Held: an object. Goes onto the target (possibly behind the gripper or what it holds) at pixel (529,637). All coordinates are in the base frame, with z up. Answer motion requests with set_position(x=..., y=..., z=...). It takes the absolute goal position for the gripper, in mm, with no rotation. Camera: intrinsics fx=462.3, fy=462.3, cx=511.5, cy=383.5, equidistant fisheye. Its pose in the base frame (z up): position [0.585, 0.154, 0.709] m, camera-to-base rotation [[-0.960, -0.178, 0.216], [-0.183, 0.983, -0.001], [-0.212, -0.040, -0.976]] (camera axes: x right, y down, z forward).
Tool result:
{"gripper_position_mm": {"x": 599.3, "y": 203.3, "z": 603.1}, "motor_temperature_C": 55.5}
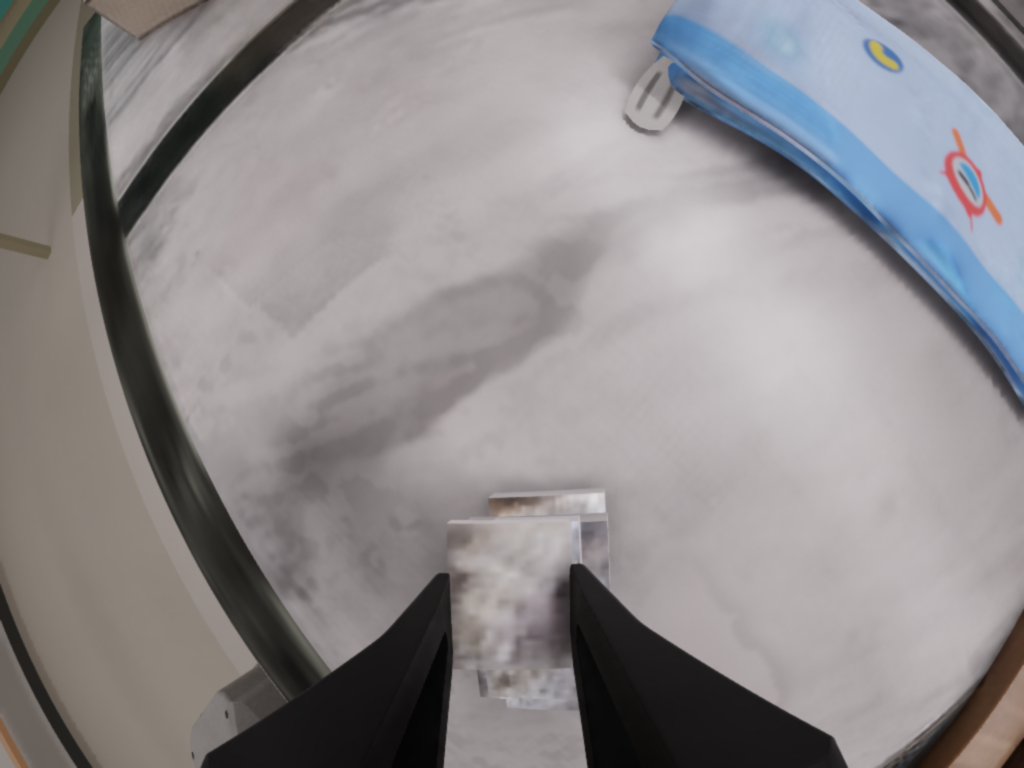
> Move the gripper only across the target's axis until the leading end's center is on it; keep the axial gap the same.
set_position(x=593.5, y=231.0, z=603.1)

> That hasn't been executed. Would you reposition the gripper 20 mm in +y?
set_position(x=599.3, y=223.3, z=603.1)
